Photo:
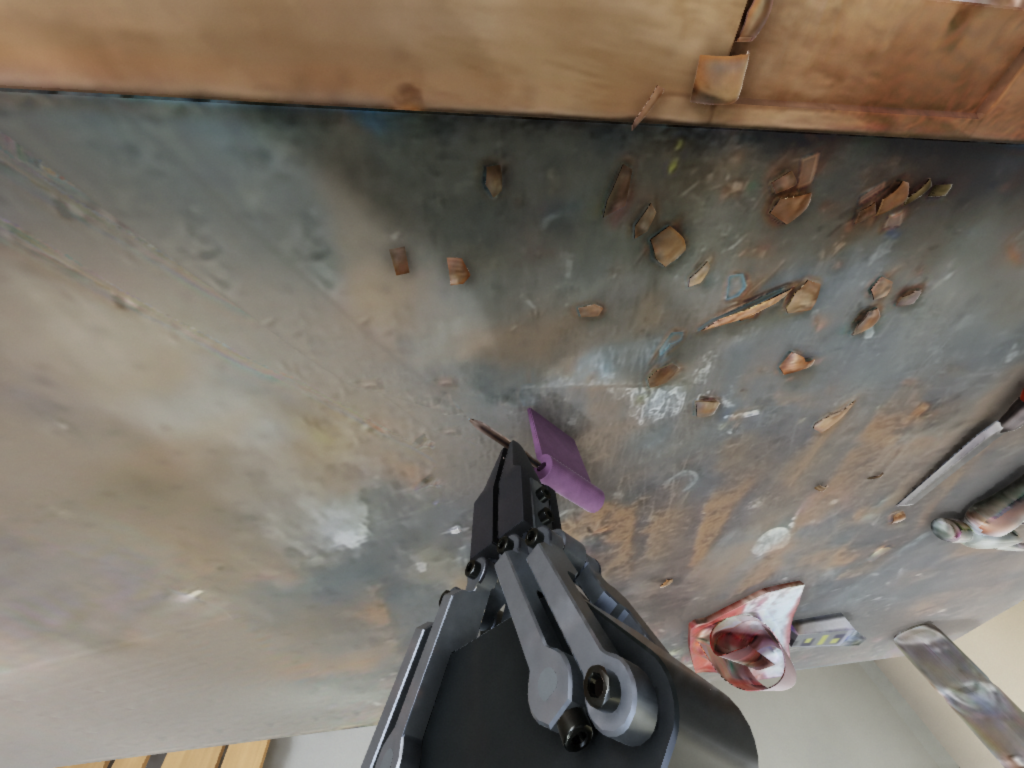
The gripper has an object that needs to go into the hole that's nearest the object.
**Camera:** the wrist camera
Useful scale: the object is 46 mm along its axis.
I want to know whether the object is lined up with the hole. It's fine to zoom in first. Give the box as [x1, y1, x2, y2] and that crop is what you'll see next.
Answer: [480, 400, 580, 500]
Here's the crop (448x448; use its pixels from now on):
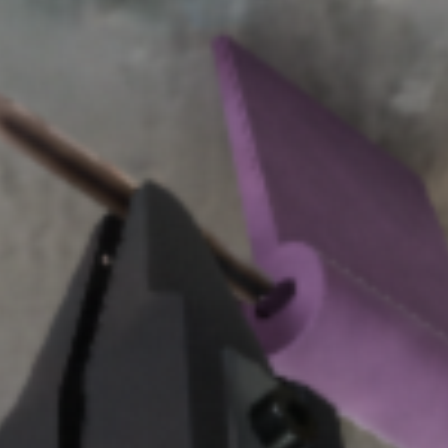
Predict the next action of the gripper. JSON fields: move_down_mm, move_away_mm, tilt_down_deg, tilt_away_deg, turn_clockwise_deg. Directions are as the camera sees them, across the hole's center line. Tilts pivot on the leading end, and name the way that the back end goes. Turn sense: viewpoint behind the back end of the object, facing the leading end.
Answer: {"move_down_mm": -0.1, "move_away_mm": -2.4, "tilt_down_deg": 1, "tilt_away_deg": -4, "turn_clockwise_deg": 0}
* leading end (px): (263, 292)
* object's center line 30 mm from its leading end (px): (67, 162)
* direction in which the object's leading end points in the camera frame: [0.74, 0.56, 0.38]
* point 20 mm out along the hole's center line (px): (150, 219)
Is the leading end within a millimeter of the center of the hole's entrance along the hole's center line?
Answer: yes
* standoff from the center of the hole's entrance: 0.2 mm
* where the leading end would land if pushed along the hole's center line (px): (264, 292)
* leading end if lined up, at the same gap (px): (274, 298)
